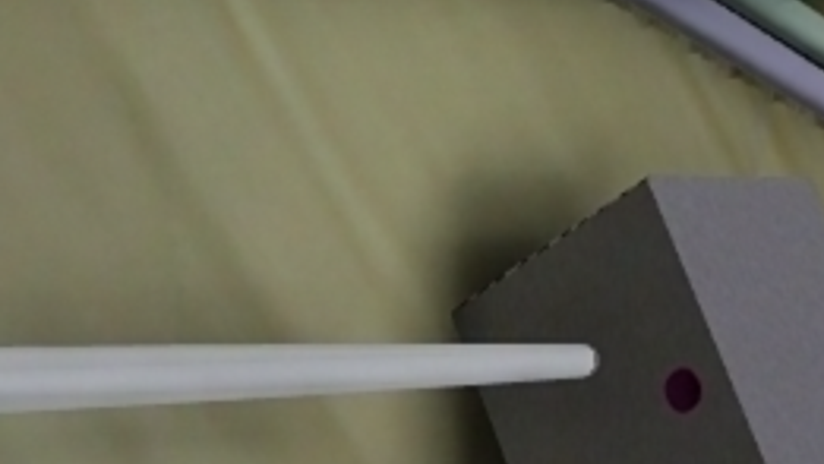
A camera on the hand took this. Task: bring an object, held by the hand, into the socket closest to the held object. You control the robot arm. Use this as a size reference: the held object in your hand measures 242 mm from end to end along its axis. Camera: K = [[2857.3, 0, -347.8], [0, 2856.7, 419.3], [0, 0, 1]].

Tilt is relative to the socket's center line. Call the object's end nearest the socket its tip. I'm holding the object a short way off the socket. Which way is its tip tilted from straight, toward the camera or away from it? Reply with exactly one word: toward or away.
away
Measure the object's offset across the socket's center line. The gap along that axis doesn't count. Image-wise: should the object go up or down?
Down
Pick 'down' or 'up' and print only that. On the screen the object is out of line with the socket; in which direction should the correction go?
down
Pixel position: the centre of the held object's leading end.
(584, 360)
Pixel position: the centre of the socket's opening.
(683, 390)
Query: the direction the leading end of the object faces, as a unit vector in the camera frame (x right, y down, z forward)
[0.76, -0.03, 0.65]
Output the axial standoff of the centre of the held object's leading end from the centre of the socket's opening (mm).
17.1 mm
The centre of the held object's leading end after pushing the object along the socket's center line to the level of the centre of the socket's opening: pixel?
(681, 357)
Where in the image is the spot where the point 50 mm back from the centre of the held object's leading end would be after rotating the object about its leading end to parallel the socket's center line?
(273, 369)
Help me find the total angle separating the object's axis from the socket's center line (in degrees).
11 deg
